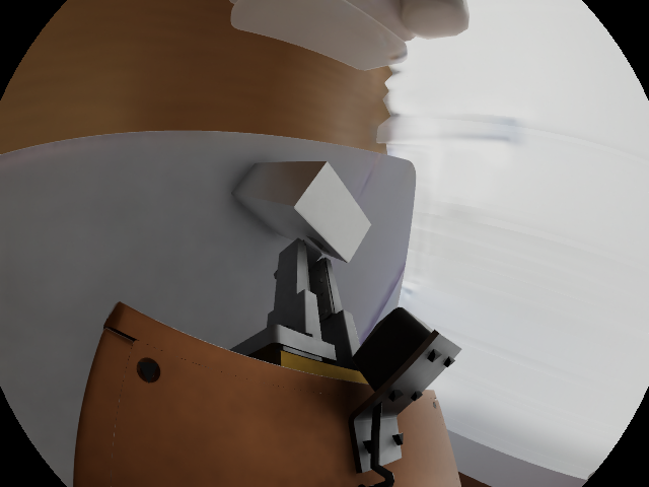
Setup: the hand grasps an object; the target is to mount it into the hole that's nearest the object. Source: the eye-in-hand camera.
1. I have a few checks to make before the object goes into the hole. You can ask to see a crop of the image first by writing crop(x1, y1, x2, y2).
crop(260, 180, 370, 290)
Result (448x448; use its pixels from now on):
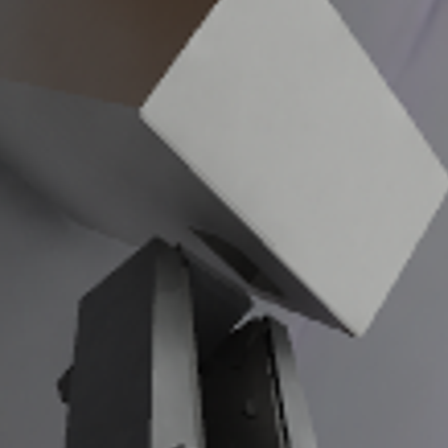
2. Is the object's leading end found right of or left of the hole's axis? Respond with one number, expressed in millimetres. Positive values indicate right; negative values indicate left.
-1.7
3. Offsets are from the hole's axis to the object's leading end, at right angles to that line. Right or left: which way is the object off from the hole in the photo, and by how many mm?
Left, 1.7 mm
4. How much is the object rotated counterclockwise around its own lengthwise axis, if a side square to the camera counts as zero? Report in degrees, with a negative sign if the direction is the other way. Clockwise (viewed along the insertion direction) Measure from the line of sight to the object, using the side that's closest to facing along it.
-35
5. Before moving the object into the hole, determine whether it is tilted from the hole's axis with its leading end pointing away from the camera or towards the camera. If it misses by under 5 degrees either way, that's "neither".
Towards
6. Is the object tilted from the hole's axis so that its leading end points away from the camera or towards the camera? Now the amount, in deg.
Towards, 21 degrees
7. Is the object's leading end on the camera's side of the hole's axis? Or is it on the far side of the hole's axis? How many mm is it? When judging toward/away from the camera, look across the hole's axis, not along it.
Can't tell exactly from this view: somewhere between 11.0 mm to the camera's side and 2.0 mm to the far side. A closer look or another angle would help.
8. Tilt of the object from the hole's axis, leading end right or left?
Right
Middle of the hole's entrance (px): (241, 265)
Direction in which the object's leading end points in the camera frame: [0.66, -0.74, -0.14]
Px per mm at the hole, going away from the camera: 1.4
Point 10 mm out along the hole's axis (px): (204, 322)
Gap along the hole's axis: 3.7 mm
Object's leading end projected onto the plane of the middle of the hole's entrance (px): (232, 256)
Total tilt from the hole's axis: 23 degrees
